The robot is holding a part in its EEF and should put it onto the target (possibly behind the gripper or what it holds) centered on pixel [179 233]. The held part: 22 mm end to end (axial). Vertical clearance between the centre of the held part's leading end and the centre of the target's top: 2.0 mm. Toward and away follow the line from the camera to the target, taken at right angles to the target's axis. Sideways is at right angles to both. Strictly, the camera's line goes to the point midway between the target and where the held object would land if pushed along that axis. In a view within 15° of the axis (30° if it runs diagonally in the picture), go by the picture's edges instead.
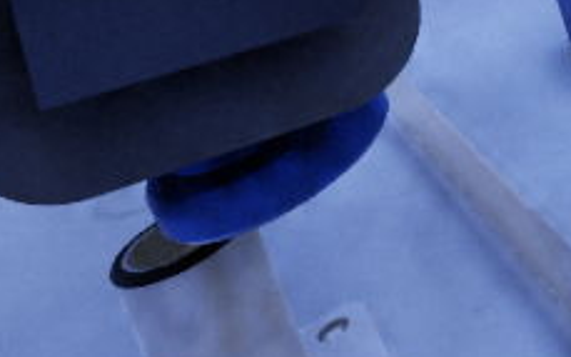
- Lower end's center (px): x=283, y=165
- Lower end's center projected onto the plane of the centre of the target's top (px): x=293, y=192
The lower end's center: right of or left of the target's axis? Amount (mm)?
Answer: Right, 6.7 mm
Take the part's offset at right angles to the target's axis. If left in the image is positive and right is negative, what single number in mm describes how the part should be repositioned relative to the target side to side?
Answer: +6.7 mm
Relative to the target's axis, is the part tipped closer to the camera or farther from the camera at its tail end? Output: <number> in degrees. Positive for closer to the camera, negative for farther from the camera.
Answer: 0
